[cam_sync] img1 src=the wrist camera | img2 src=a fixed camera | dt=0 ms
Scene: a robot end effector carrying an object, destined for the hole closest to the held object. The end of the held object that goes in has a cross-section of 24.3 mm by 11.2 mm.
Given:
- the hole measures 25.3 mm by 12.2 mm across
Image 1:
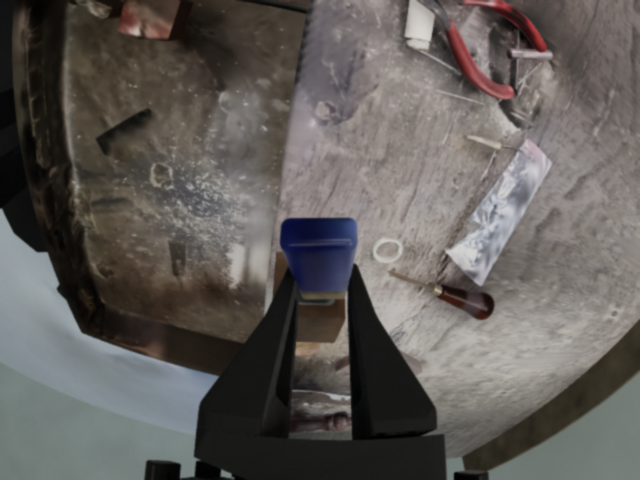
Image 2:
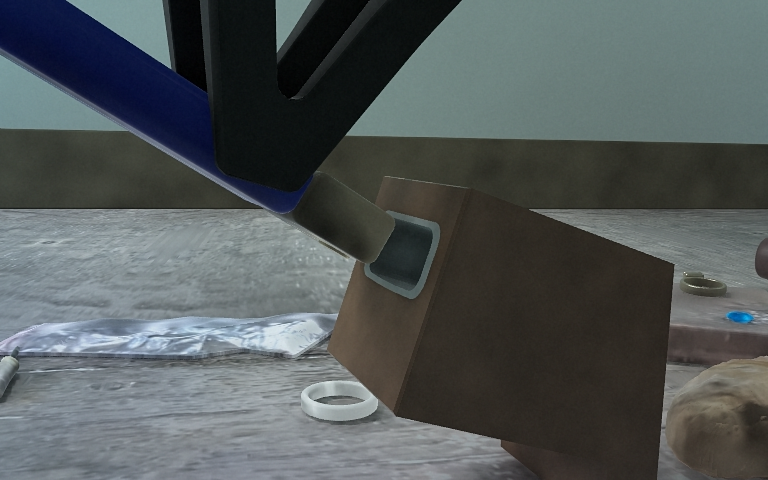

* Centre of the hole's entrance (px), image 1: (307, 292)
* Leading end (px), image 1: (324, 290)
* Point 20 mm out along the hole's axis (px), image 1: (309, 275)
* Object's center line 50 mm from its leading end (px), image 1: (323, 260)
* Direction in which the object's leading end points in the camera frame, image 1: [0.02, 0.38, 0.93]
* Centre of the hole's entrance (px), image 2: (398, 252)
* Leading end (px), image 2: (362, 236)
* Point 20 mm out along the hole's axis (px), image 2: (302, 221)
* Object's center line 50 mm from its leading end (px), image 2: (136, 97)
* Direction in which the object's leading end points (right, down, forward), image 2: [0.75, 0.47, 0.47]
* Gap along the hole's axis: 4.9 mm
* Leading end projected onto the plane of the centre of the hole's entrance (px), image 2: (383, 243)
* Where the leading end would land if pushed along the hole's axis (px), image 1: (323, 293)
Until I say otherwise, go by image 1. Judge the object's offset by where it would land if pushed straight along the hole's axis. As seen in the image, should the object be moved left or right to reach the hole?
Left
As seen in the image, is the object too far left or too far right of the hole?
Too far right
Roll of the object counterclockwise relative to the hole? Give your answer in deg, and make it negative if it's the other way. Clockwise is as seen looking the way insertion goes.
+0.6
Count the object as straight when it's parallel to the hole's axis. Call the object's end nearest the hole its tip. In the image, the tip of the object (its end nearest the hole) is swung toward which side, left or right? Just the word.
right
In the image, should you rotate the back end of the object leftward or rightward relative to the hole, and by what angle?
Rightward, 4.0°
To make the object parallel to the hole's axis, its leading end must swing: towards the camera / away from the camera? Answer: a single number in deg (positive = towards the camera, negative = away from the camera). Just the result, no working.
+13.4
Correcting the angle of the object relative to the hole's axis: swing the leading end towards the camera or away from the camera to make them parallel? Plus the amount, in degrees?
Towards, 13.4°
